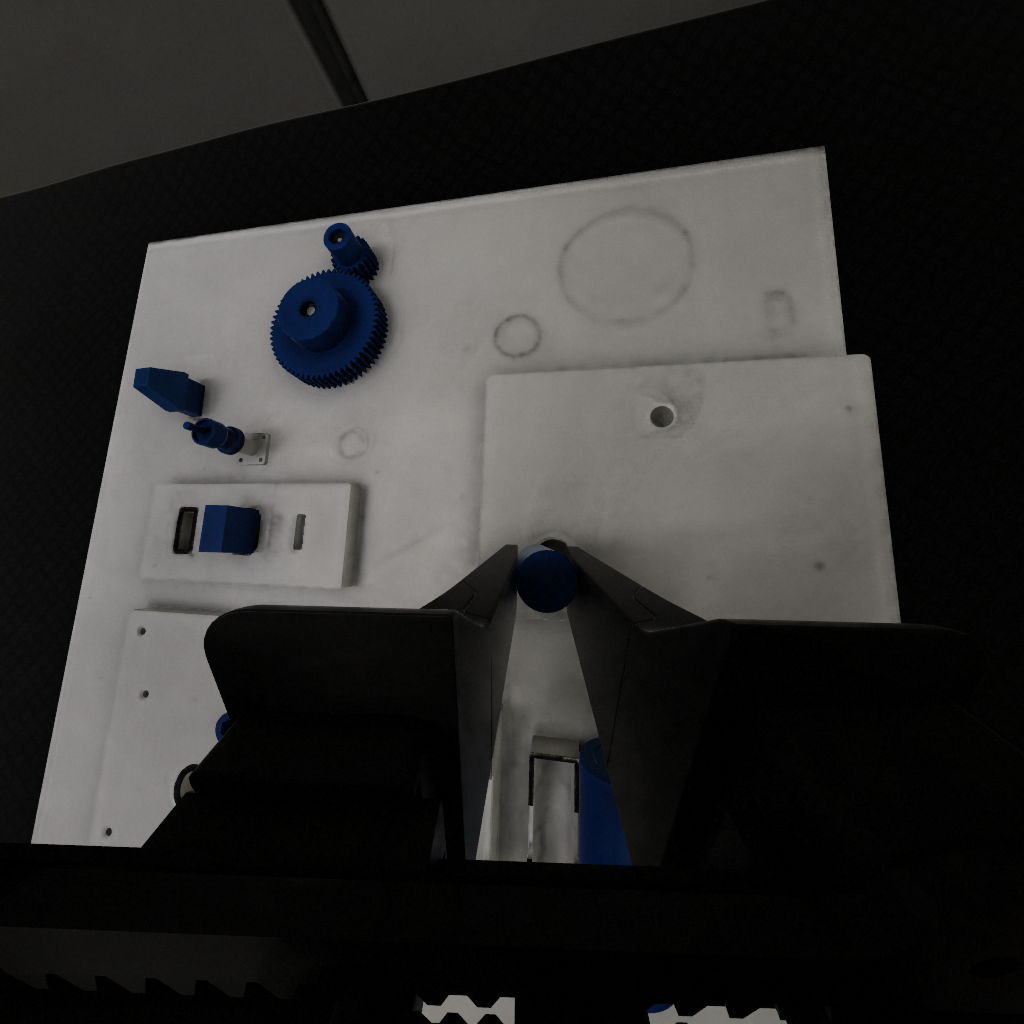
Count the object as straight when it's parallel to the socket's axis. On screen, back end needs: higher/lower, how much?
Higher, 4°
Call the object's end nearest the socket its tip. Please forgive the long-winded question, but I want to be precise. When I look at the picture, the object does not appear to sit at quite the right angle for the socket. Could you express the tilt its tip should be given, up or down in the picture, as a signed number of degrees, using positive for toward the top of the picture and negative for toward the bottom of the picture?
-4°
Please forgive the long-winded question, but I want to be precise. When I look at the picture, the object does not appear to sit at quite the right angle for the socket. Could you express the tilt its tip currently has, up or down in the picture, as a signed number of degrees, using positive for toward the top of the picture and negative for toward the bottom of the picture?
+4°
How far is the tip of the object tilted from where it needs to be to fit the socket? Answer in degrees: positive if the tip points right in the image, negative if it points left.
-8°
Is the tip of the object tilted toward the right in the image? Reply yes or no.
no
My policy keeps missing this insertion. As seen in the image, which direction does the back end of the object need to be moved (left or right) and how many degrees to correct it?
Left, 8 degrees
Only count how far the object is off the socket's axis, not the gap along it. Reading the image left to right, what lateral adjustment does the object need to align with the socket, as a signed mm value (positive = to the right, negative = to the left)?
+6.3 mm
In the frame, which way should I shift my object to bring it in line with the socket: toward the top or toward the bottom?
top
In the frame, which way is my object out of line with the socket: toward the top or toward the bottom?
bottom
